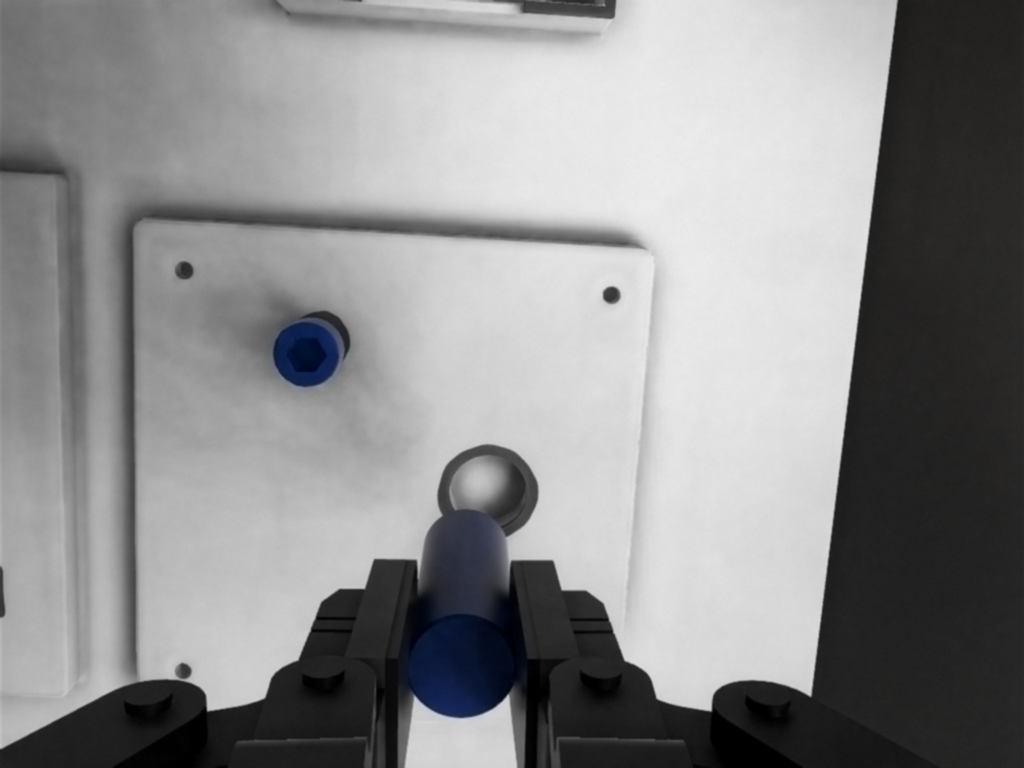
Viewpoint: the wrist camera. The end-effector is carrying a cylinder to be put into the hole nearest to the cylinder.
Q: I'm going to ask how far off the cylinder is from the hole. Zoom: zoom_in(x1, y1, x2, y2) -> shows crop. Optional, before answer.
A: zoom_in(290, 380, 640, 730)
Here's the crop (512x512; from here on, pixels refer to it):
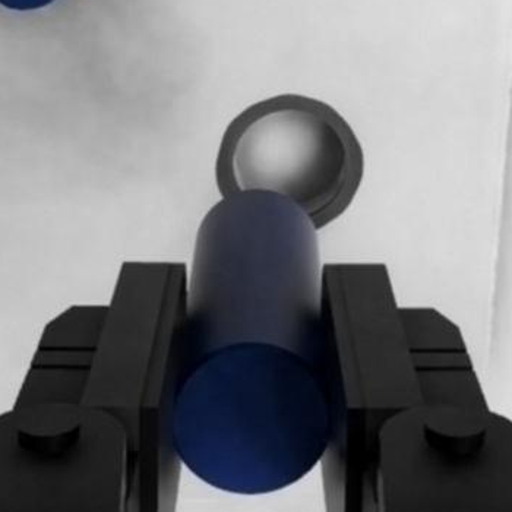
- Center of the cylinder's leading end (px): [257, 246]
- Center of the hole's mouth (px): [290, 165]
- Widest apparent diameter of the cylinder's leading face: 123 px
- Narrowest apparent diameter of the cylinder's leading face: 116 px
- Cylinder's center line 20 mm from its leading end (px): [254, 306]
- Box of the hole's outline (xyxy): [233, 110, 346, 219]
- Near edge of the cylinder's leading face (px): [257, 187]
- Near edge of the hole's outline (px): [290, 109]
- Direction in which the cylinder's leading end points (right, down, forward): [-0.03, -0.19, 0.98]
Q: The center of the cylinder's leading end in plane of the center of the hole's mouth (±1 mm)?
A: No
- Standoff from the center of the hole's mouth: 27.2 mm
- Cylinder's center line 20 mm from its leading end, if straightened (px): [254, 305]
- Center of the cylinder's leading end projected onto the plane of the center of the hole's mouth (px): [260, 184]
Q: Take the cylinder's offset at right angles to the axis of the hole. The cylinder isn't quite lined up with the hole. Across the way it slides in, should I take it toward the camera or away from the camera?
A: toward
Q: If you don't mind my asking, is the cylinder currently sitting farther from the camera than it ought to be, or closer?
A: farther
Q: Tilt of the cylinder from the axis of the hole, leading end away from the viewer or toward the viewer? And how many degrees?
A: 0 degrees
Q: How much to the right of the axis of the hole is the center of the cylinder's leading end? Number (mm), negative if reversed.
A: -4.5
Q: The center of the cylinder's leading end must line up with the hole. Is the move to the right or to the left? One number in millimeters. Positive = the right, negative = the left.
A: 4.5
